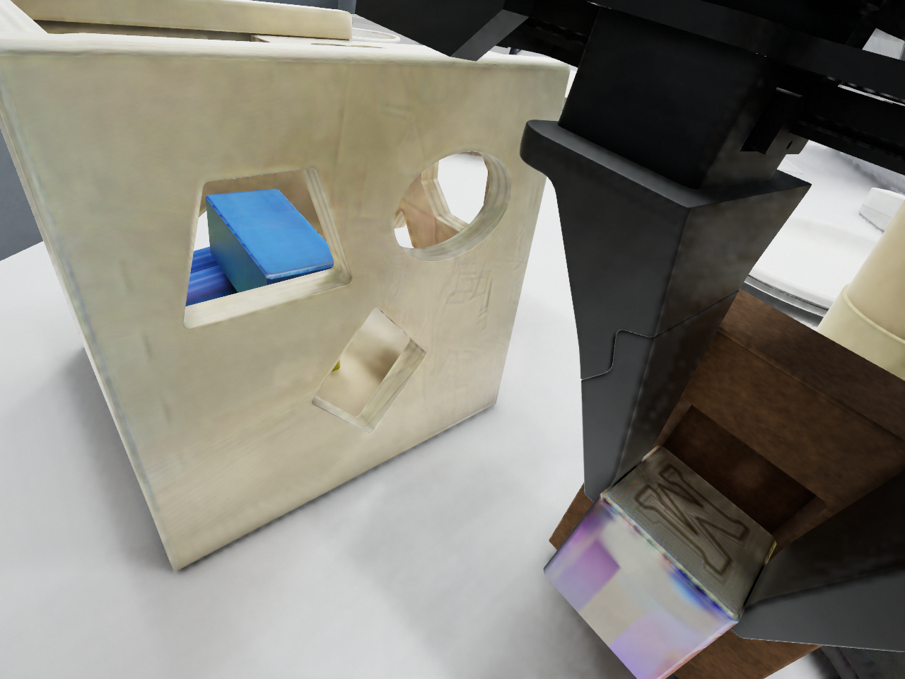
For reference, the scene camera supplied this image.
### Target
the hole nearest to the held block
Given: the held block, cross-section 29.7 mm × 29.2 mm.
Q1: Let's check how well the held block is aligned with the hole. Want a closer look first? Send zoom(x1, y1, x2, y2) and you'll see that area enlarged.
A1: zoom(500, 260, 890, 650)
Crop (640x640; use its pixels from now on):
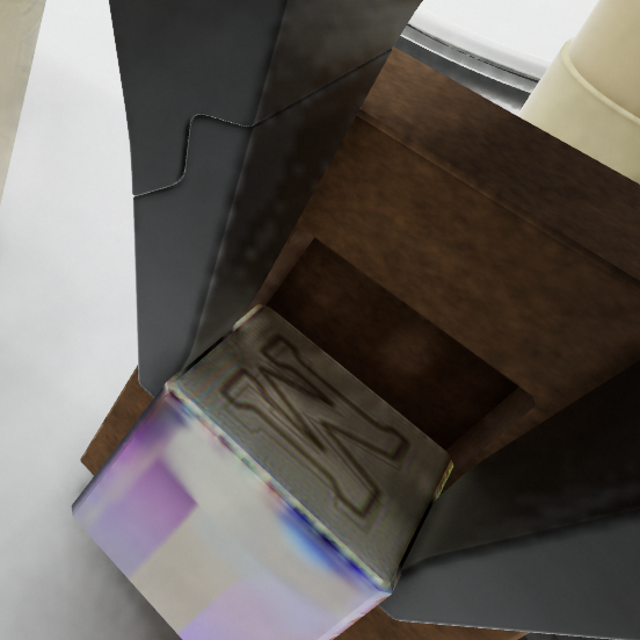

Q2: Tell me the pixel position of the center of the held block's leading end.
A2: [295, 435]

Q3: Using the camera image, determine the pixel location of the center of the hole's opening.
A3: [346, 377]

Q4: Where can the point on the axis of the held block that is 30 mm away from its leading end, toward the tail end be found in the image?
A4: [202, 547]

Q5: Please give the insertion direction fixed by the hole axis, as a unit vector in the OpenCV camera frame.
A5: [0.75, -0.31, 0.59]

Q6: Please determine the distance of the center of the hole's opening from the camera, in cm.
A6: 13.5 cm

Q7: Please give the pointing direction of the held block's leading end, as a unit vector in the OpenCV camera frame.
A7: [0.69, -0.18, 0.70]

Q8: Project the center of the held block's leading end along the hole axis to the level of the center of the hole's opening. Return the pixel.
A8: [312, 416]

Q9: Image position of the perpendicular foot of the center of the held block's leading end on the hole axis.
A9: [329, 396]

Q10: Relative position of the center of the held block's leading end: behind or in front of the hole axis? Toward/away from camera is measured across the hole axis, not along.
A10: Behind

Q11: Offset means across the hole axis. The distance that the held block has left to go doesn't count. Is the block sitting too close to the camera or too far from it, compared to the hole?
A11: Too far

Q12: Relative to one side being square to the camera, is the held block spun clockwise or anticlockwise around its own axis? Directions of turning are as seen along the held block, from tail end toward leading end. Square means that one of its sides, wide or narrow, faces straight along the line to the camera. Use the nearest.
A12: Clockwise

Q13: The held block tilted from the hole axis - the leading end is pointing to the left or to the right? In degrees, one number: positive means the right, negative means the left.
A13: -1

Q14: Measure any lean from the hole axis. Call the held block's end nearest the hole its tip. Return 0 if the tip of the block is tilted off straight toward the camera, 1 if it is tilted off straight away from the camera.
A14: 1

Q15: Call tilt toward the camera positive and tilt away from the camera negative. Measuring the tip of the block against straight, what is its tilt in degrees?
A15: -10°
